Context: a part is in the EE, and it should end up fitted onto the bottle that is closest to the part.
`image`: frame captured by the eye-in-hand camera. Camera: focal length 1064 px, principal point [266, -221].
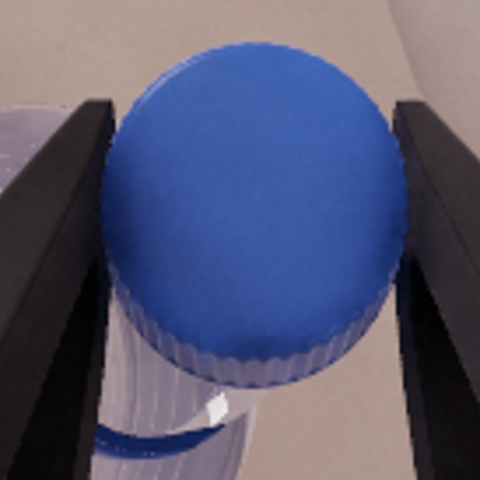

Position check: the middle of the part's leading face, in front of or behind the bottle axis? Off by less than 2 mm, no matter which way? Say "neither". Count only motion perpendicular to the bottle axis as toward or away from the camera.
Behind
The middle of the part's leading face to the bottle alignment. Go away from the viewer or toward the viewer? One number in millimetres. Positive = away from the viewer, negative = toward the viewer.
-4
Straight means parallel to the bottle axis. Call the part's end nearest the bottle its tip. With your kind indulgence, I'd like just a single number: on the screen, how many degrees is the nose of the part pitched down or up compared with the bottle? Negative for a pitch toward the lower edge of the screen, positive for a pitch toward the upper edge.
-12°
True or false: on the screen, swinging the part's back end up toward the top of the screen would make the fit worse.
True
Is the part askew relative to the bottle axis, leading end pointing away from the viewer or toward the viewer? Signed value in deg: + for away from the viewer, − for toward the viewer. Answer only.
+23
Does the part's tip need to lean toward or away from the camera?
It needs to lean toward the camera.
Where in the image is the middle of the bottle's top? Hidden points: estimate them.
[193, 283]
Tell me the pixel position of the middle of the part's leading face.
[252, 222]
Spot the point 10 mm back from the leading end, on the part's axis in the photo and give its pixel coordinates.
[254, 193]
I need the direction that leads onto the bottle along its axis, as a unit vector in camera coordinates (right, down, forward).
[-0.47, 0.51, 0.72]
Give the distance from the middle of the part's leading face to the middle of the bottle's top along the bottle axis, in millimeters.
9 mm
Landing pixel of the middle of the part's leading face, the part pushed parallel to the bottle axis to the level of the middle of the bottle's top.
[215, 239]
